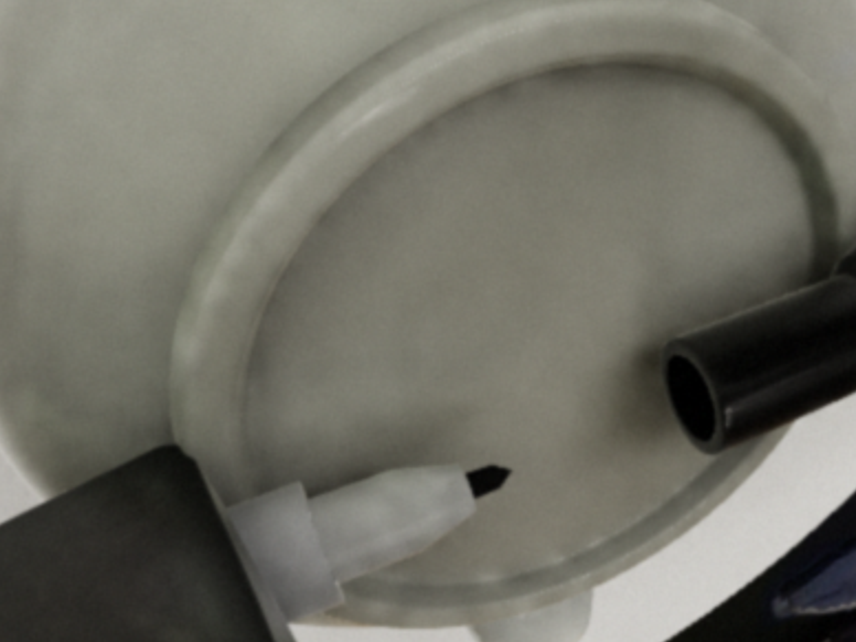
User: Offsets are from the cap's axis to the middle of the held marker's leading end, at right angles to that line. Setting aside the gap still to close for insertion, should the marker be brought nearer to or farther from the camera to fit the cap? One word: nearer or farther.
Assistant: nearer

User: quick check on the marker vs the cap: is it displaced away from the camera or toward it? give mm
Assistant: away from the camera, 3 mm

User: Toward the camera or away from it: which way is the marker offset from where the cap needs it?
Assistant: Away
